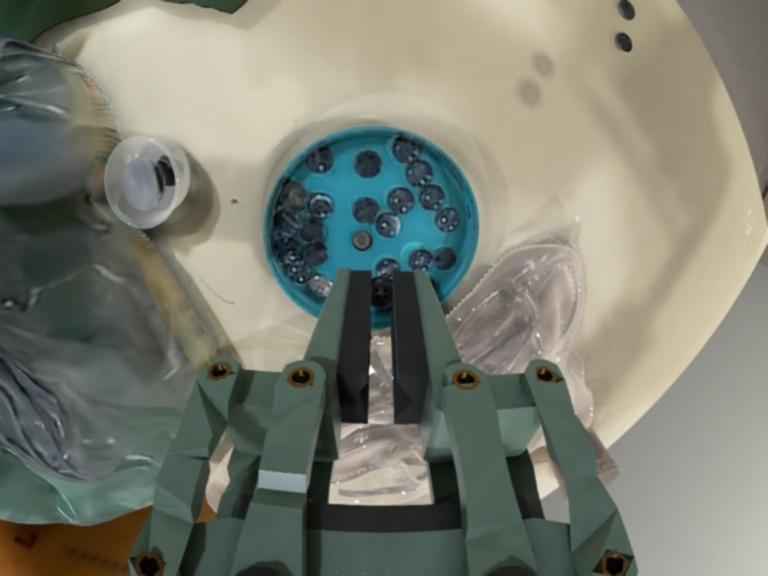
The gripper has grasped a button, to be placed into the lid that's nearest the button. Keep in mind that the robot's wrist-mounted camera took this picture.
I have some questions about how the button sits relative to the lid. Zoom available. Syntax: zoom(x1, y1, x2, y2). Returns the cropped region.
zoom(130, 40, 540, 450)
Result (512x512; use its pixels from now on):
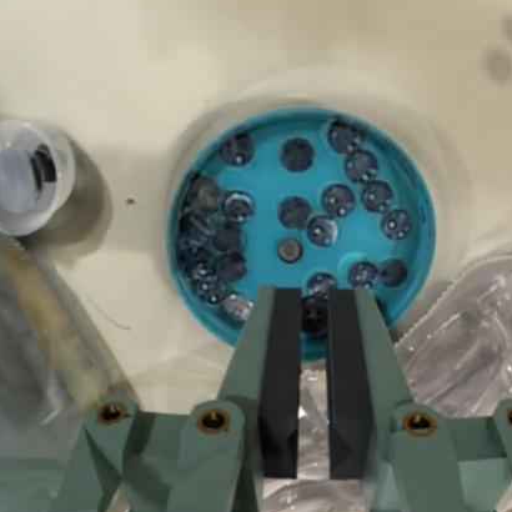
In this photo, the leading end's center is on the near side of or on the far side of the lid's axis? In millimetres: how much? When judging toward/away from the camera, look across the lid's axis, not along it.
Far side, 7 mm
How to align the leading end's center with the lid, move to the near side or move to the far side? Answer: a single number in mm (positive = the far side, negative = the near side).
-7
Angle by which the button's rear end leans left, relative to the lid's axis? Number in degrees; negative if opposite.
6
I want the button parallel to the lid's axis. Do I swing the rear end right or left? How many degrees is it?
Right, 6 degrees
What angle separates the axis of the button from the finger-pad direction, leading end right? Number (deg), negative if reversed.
0
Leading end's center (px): (314, 311)
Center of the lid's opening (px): (303, 249)
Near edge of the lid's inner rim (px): (276, 114)
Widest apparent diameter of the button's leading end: 44 px
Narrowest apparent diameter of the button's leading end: 36 px
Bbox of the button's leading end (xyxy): [292, 293, 336, 329]
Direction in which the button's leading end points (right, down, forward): [0.00, -0.56, 0.83]
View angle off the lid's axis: 21 degrees
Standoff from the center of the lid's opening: 35 mm
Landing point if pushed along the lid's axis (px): (305, 265)
